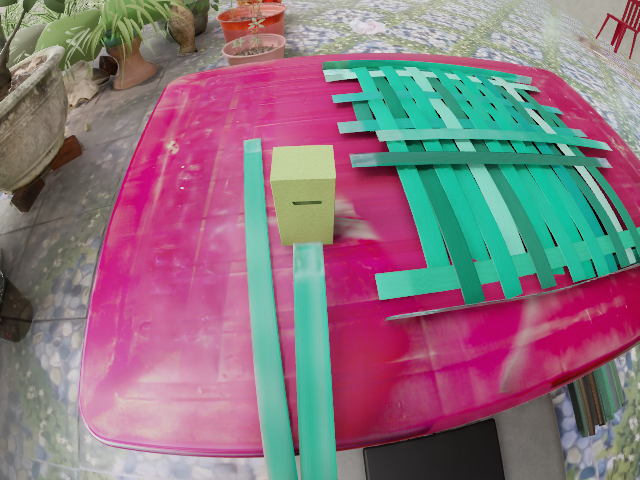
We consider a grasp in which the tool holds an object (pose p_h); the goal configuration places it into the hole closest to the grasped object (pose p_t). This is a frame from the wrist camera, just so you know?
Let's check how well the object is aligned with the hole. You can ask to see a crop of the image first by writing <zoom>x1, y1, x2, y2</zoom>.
<zoom>220, 160, 380, 320</zoom>
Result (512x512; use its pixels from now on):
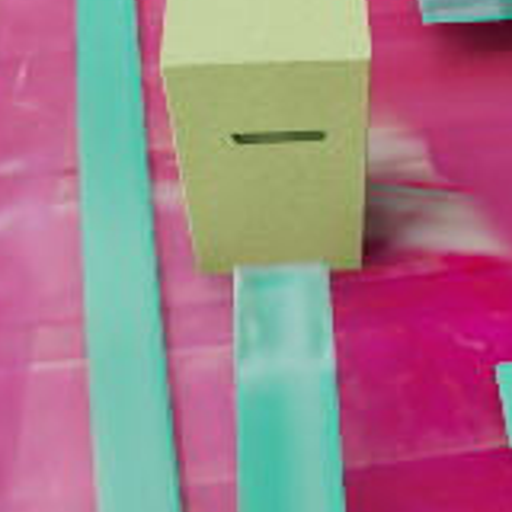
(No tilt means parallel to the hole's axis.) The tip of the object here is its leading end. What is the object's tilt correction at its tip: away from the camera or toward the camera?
The tip needs 4.0° away from the camera.
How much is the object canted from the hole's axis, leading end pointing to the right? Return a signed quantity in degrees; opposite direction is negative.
-0.8
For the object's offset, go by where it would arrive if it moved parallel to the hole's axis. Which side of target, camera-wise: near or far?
Far.
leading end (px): [280, 261]
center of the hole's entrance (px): [281, 137]
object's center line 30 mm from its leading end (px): [286, 433]
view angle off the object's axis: 59.8°
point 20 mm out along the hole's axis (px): [282, 232]
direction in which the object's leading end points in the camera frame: [-0.05, -0.86, 0.51]
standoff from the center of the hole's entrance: 21.3 mm
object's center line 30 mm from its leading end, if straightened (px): [284, 428]
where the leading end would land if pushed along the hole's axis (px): [278, 161]
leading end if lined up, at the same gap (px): [282, 238]
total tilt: 4.1°
